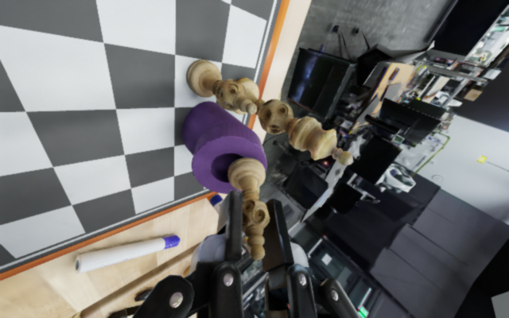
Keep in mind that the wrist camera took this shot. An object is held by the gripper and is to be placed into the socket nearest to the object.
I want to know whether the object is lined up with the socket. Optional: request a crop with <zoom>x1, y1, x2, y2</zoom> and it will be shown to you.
<zoom>130, 70, 320, 260</zoom>
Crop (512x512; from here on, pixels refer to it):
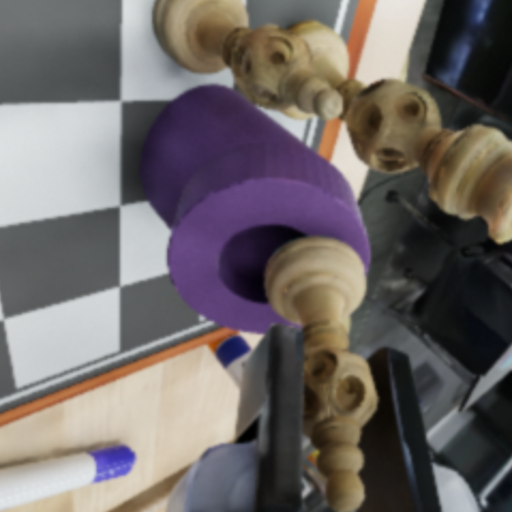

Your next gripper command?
Move the object 12.6 mm to the left and 1.9 mm toward the viewer. Then push it straight in.
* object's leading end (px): [314, 271]
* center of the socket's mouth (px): [271, 267]
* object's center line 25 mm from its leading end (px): [321, 333]
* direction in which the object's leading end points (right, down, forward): [-0.11, -0.58, 0.81]
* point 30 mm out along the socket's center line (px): [273, 345]
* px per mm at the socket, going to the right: 3.4
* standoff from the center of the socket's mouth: 1.6 mm
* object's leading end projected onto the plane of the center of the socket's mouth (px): [314, 268]
